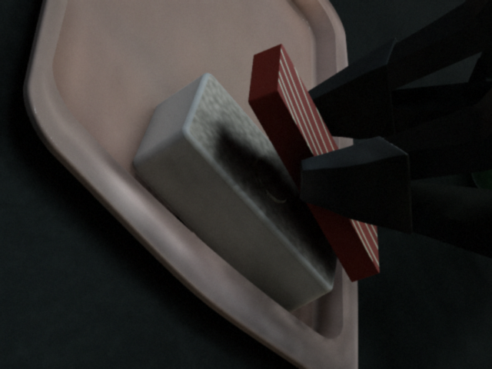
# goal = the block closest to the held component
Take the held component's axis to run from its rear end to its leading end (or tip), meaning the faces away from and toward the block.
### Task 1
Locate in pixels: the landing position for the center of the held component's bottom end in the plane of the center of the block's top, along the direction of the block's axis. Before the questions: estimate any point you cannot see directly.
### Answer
[274, 187]
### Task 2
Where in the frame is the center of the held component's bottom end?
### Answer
[303, 170]
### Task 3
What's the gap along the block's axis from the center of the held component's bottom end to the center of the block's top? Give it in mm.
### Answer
11.0 mm
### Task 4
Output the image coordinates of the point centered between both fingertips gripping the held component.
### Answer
[298, 155]
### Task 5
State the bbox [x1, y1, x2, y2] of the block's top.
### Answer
[188, 68, 345, 292]
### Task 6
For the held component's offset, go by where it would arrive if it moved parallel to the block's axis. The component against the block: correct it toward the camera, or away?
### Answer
away
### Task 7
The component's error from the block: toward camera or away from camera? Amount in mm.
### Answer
Toward camera, 1.2 mm.
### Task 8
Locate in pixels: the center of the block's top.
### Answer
[272, 179]
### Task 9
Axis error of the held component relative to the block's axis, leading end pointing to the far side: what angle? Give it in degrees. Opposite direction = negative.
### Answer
-9
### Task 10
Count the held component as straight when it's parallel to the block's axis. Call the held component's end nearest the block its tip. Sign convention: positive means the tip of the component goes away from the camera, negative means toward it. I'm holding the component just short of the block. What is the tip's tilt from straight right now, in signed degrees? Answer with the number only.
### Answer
-9
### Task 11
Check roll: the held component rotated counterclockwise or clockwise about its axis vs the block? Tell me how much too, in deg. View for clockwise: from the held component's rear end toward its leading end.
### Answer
counterclockwise, 6°
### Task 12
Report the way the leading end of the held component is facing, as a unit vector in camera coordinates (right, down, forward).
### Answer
[-0.90, 0.33, 0.30]
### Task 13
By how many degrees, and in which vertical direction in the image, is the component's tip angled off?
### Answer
10° up
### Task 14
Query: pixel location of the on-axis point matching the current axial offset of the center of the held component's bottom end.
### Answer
[300, 162]
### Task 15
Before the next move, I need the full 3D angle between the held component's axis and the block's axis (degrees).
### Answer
14°
